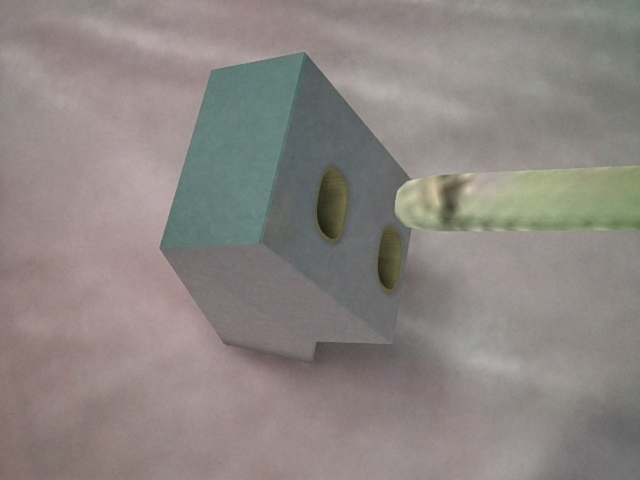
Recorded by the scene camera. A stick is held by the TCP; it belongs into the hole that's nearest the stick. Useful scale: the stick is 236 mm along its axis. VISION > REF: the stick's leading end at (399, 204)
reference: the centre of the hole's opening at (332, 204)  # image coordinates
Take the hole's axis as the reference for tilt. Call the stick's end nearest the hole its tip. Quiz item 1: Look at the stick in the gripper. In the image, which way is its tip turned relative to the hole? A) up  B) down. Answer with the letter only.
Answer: A

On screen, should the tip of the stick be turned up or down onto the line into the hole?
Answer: down

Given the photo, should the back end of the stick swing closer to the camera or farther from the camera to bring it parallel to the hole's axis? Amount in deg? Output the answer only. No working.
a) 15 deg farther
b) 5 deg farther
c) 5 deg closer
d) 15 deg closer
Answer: c

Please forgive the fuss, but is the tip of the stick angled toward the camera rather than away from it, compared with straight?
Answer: Yes

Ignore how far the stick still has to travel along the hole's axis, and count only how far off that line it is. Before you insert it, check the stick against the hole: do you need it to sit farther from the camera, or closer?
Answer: Farther

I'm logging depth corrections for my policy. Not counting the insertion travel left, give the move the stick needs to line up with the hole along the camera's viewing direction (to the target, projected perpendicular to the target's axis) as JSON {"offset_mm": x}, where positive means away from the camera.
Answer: {"offset_mm": 1.1}

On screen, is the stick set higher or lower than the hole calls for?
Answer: lower

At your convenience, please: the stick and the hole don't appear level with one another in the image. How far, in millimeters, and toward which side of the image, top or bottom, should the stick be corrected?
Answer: Toward the top, 1.2 mm

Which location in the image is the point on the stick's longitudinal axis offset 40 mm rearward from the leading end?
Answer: (555, 199)

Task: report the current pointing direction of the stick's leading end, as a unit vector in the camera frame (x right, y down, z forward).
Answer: [-0.89, 0.01, 0.45]

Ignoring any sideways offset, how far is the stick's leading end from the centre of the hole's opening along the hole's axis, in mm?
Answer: 21.3 mm

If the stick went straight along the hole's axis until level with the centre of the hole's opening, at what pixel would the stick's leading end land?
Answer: (330, 209)
